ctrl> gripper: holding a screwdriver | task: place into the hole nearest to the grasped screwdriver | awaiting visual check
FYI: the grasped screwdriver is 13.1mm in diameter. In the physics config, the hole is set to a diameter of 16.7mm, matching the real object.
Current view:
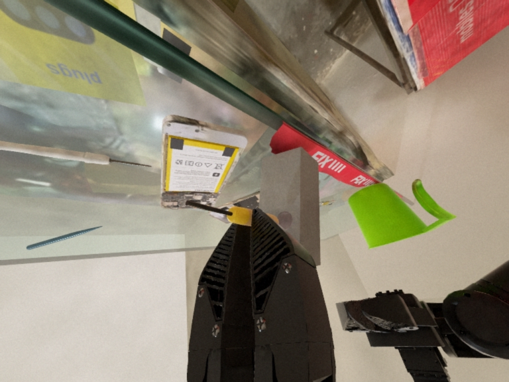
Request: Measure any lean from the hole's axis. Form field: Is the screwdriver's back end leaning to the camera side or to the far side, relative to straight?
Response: The back end leans 8° to the camera side.
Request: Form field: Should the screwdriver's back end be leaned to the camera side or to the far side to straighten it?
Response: The back end should be leaned 8° to the far side.
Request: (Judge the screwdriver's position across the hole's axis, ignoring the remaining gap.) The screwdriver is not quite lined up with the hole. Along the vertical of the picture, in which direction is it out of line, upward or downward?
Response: Downward
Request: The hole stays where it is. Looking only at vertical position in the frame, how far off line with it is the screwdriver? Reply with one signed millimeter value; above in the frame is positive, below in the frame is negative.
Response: -3 mm
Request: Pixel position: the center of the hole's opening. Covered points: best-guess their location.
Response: [284, 220]
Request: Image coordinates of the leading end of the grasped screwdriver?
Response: [274, 222]
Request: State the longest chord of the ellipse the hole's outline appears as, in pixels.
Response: 17 px
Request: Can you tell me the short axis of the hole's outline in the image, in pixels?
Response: 14 px
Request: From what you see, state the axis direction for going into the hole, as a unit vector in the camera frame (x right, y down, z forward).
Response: [0.66, 0.23, 0.72]
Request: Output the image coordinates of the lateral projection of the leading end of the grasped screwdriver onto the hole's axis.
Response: [277, 219]
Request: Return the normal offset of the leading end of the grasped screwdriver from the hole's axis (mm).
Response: 5 mm
